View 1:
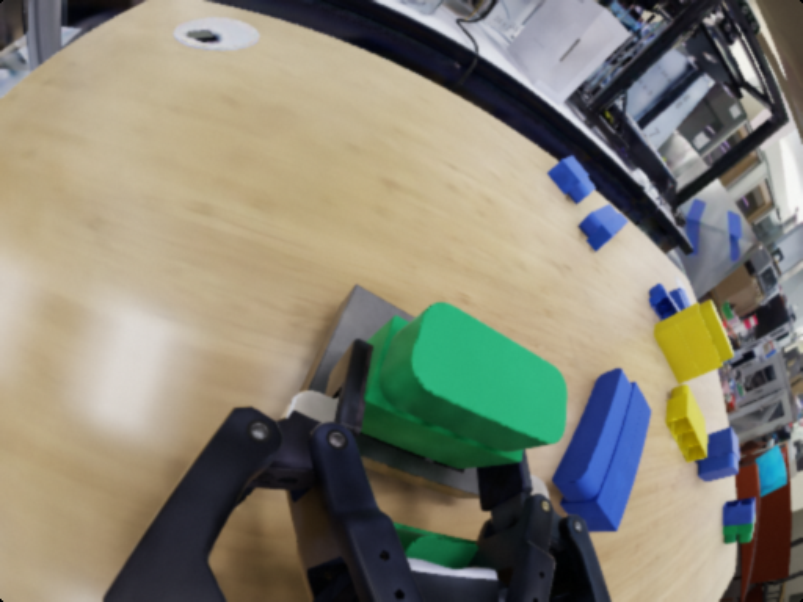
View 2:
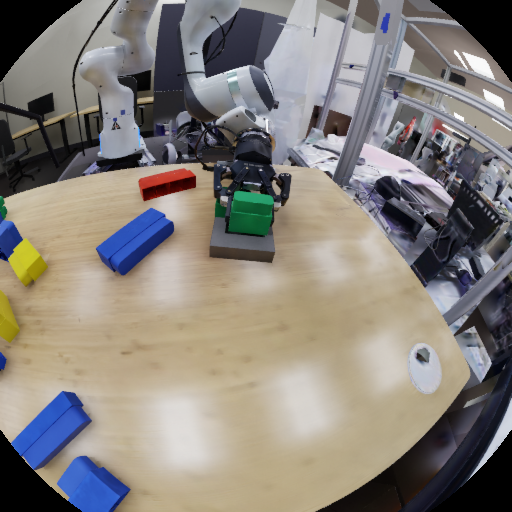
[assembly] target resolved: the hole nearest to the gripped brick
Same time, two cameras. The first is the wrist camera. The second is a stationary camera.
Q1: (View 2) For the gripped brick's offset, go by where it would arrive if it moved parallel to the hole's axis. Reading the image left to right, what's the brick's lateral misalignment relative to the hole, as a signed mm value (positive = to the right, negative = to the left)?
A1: +4.1 mm

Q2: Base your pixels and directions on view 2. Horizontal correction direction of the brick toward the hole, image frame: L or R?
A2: L

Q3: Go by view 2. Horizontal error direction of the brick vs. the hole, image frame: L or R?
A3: R
